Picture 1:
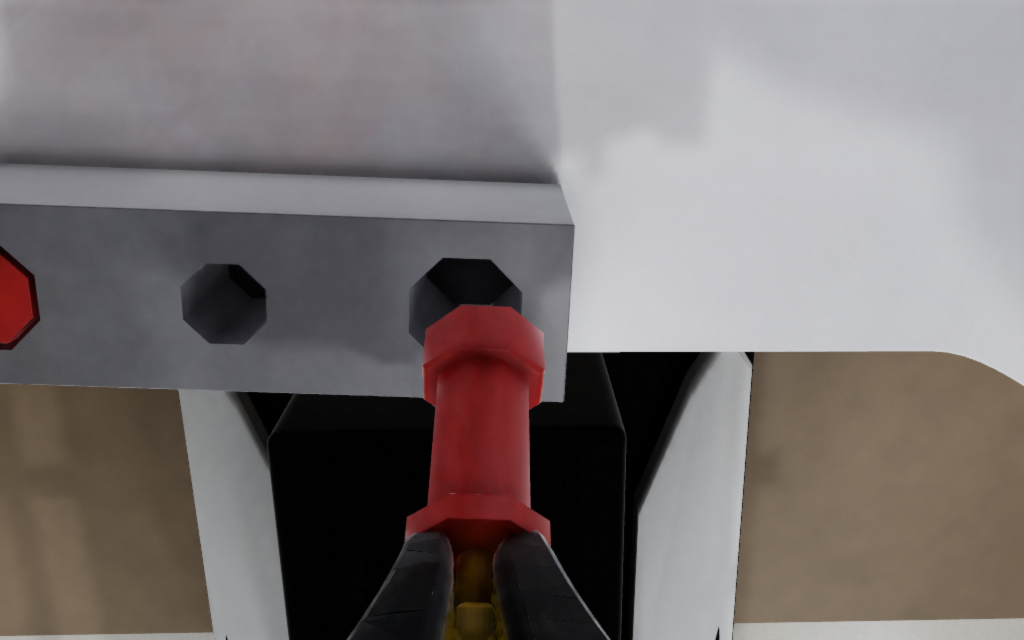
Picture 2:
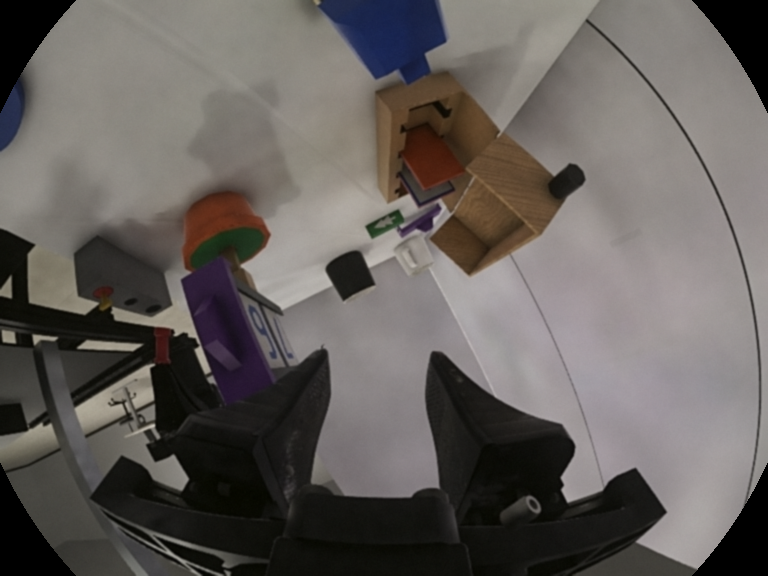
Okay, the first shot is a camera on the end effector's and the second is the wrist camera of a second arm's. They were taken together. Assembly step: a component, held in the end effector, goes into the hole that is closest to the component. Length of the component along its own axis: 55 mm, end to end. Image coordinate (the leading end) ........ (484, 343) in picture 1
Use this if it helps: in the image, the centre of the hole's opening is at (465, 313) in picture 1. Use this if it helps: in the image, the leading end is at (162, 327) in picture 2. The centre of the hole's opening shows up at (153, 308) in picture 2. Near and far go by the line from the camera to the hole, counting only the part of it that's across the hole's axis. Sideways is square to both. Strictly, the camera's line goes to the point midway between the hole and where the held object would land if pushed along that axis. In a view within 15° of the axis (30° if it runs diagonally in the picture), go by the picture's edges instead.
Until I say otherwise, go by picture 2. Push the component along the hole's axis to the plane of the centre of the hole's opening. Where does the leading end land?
(157, 308)
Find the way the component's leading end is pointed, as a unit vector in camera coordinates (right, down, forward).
[-0.04, -0.98, 0.20]
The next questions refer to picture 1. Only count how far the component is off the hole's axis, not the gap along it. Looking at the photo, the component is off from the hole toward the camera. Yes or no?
Yes
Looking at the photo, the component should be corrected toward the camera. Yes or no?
No
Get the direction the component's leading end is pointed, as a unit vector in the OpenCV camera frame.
[0.00, -0.70, 0.72]
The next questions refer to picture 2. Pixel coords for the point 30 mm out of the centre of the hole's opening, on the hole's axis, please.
(160, 332)
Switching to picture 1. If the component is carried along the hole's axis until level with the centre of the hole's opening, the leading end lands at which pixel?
(487, 300)
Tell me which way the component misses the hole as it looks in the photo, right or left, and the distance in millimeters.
Right, 3.9 millimeters
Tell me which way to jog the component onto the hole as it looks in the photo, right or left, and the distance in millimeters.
Left, 3.9 millimeters
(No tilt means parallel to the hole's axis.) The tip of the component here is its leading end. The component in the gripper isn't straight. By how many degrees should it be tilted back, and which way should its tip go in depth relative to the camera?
26°, tip away from the camera
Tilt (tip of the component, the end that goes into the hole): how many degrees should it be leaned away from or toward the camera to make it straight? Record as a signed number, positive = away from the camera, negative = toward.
26°
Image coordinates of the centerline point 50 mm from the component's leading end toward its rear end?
(474, 630)
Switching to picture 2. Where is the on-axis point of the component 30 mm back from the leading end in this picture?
(162, 353)
